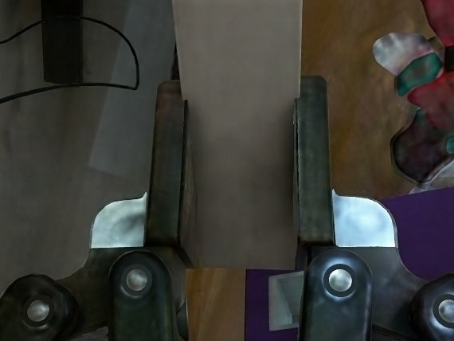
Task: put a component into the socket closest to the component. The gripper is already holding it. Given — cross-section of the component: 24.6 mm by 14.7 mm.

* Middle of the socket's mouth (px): (321, 295)
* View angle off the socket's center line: 36°
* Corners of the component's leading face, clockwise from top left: (205, 230), (295, 232), (295, 270), (199, 268)

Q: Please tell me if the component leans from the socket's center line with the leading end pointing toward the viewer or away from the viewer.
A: Toward

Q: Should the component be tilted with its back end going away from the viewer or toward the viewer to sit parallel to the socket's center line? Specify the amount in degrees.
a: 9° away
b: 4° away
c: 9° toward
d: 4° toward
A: d
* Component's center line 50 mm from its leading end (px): (242, 77)

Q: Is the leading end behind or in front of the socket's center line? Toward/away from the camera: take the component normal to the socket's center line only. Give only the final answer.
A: Behind

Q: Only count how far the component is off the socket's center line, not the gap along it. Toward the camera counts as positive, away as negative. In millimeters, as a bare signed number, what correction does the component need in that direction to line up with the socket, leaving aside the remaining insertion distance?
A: 6.2
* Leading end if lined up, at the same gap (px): (304, 247)
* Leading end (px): (248, 249)

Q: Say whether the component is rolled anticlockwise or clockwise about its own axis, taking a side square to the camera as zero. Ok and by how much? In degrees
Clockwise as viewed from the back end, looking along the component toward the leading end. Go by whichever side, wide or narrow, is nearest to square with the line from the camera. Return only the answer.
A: Clockwise, 5°
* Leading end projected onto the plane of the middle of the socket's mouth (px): (269, 296)
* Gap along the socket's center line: 0.0214 m
